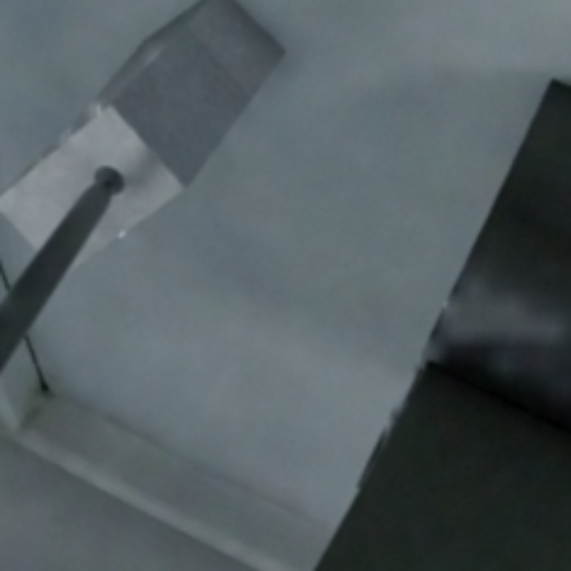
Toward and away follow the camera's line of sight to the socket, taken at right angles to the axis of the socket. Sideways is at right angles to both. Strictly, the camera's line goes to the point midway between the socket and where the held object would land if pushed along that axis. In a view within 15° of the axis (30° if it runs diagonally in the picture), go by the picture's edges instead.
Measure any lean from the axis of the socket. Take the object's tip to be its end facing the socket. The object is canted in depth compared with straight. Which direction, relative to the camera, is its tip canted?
Away from the camera
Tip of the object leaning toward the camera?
No
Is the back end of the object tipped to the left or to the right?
right
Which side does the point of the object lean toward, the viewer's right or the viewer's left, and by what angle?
The viewer's left, 3°
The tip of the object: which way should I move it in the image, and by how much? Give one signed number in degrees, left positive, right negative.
-3°
